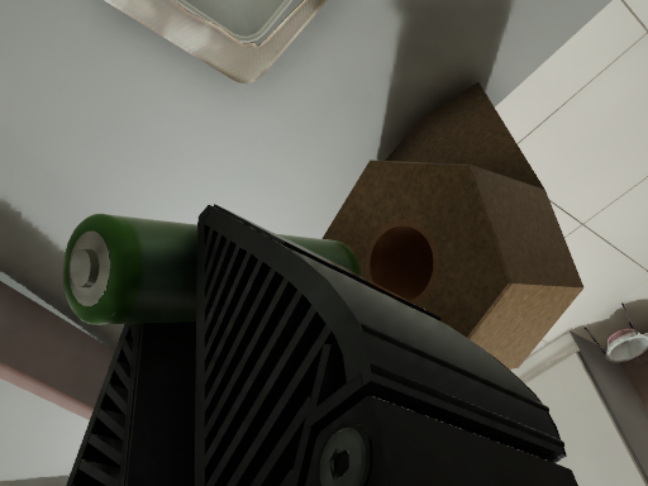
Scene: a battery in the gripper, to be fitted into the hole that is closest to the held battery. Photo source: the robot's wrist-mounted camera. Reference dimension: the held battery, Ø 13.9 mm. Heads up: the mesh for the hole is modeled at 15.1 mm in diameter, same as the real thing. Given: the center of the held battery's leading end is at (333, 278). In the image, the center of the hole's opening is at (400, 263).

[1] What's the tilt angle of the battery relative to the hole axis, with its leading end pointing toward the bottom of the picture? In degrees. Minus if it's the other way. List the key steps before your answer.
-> Leading end at (333, 278)
50 mm back along its center line: (81, 268)
If it were straight, that would be at (74, 265)
The difference has a component of 1.7 px toward the bottom of the picture
At about 8.03 px/mm, that's 1.7 / 8.03 = 0.2 mm
Its back end leans asin(0.2 / 50) = 0° that way
Answer: 0
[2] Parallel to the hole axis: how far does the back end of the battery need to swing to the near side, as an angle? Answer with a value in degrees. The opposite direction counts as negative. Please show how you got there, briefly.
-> Leading end at (333, 278)
50 mm back along its center line: (81, 268)
If it were straight, that would be at (74, 265)
The difference has a component of 7.0 px to the near side
At about 3.97 px/mm, that's 7.0 / 3.97 = 1.8 mm
Its back end leans asin(1.8 / 50) = 2° that way, so its leading end points to the far side
Answer: -2
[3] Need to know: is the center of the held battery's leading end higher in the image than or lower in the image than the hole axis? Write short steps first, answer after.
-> Leading end at (333, 278), hole at (400, 263)
Gap along the axis ≈ 16.0 mm
Pushed straight in, it lands at (385, 281)
Its miss has a component of 18.4 px toward the bottom of the picture
Scale that way ≈ 5.0 px/mm
Offset = 18.4 / 5.0 = 3.7 mm
Answer: lower
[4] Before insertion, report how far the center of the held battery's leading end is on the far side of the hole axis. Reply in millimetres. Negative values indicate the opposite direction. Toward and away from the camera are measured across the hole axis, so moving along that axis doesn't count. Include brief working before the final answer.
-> Leading end at (333, 278), hole at (400, 263)
Gap along the axis ≈ 16.0 mm
Pushed straight in, it lands at (385, 281)
Its miss has a component of 14.2 px to the far side
Scale that way ≈ 4.09 px/mm
Offset = 14.2 / 4.09 = 3.5 mm
Answer: +3.5
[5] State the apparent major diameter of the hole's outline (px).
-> 76 px
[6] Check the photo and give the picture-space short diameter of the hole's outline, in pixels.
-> 63 px
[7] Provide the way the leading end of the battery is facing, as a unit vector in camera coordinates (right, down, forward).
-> [0.64, 0.07, 0.77]
